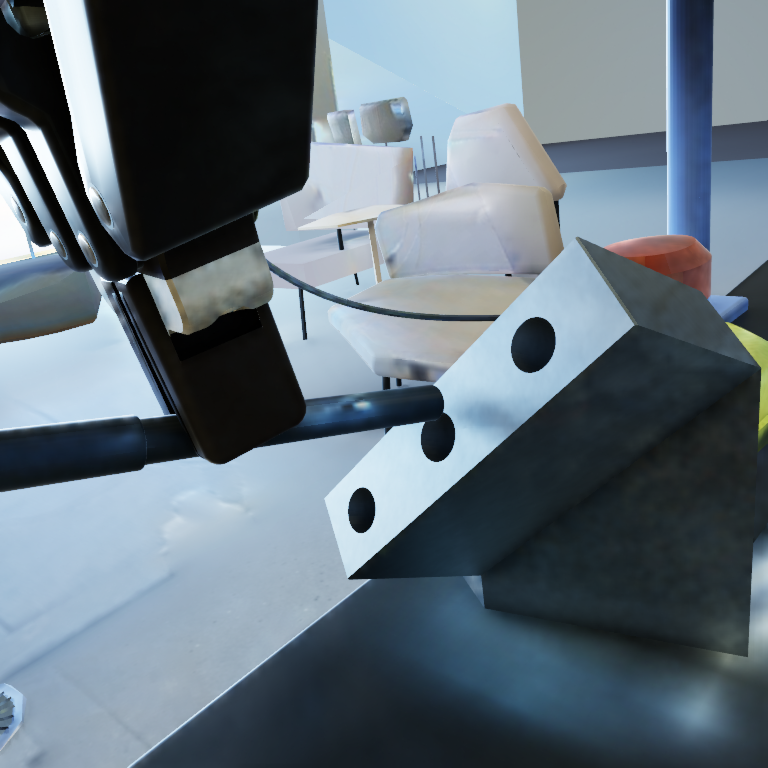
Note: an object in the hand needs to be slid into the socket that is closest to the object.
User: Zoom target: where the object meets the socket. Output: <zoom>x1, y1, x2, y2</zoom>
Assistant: <zoom>310, 300, 510, 500</zoom>
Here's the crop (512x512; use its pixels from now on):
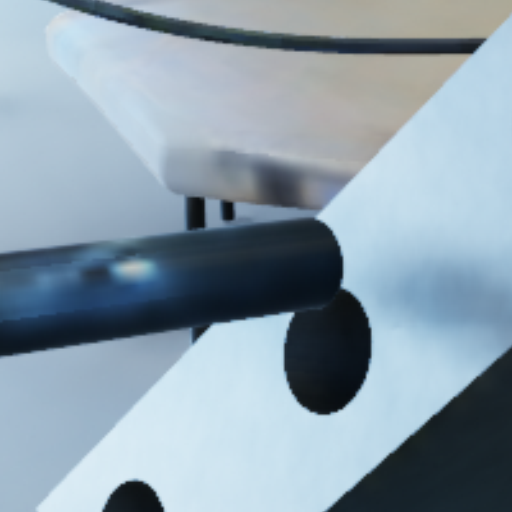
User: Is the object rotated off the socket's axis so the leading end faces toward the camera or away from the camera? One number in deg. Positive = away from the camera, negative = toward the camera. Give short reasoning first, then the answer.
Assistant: If it were straight, the object would be seen about 48° from end-on
It's seen about 51° from end-on
Its back end leans 51 - 48 = 3° away from the camera, so its leading end points toward the camera
Final answer: -3
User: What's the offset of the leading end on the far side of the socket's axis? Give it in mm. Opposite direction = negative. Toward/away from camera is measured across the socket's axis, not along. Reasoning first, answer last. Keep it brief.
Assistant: Leading end at (315, 262), socket at (326, 350)
Gap along the axis ≈ 4.4 mm
Pushed straight in, it lands at (350, 268)
Its miss has a component of 11.4 px toward the camera
Scale that way ≈ 7.38 px/mm
Offset = 11.4 / 7.38 = 1.5 mm
Final answer: -1.5
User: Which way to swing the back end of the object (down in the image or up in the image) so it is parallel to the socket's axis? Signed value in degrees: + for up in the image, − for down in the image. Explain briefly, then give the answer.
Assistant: Leading end at (315, 262)
20 mm back along its center line: (133, 286)
If it were straight, that would be at (141, 231)
The difference has a component of 55.3 px down in the image
At about 11.86 px/mm, that's 55.3 / 11.86 = 4.7 mm
Its back end leans asin(4.7 / 20) = 14° that way, so its leading end points up in the image
Final answer: 14
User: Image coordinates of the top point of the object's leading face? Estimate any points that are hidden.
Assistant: (314, 216)
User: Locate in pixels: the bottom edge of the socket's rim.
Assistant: (316, 414)
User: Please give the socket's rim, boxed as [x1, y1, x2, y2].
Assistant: [283, 286, 371, 414]
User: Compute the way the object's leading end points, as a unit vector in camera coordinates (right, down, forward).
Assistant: [0.81, -0.09, 0.58]
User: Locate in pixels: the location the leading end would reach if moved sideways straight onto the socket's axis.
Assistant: (291, 345)
